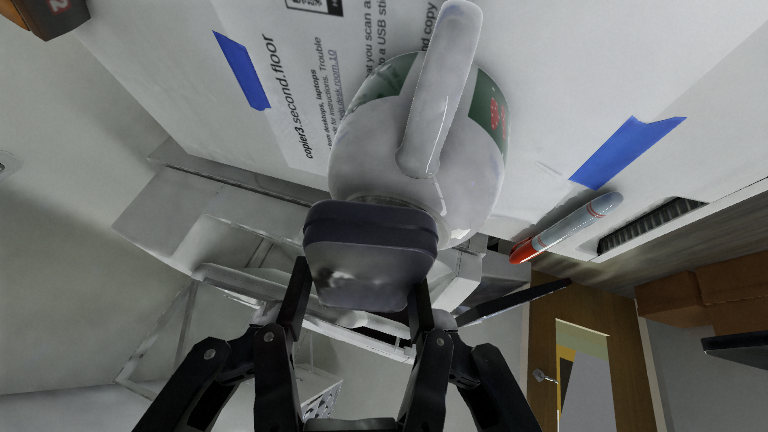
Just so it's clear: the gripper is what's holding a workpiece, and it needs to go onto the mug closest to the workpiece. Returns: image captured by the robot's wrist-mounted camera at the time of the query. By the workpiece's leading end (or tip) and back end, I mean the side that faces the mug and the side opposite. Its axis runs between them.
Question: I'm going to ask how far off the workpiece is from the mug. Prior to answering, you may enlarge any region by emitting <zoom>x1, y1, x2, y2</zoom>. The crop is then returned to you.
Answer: <zoom>300, 150, 510, 360</zoom>
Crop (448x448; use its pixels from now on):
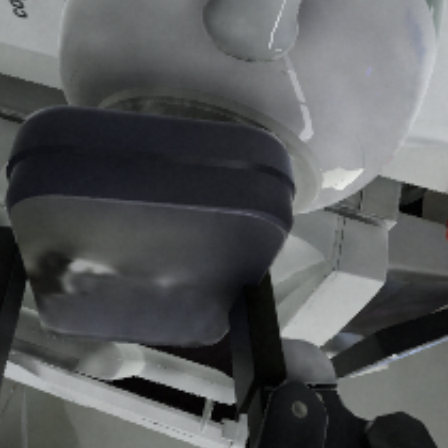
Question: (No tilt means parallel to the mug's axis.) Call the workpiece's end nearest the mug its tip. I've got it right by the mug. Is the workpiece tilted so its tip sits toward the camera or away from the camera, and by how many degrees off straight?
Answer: Tip away from the camera, 9°
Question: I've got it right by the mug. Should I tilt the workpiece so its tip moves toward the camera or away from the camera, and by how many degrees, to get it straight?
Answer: Tip toward the camera, 9°
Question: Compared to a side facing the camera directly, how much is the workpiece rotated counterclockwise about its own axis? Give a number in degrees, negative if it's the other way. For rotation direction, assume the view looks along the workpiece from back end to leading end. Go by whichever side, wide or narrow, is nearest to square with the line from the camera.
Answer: -3
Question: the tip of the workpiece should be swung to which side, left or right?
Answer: right
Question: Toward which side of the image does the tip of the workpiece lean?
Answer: Left
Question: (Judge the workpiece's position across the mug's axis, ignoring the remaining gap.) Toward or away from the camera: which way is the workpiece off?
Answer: Away from the camera
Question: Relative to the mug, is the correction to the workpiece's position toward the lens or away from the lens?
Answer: Toward the lens
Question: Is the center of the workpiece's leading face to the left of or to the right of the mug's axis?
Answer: Left
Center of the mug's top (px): (200, 167)
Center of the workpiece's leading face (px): (146, 220)
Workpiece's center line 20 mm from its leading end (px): (142, 290)
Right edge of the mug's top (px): (311, 207)
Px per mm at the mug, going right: 3.5
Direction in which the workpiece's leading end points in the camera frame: [0.02, -0.81, 0.59]
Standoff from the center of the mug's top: 19.0 mm
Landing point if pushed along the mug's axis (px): (167, 163)
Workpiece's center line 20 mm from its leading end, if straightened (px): (120, 289)
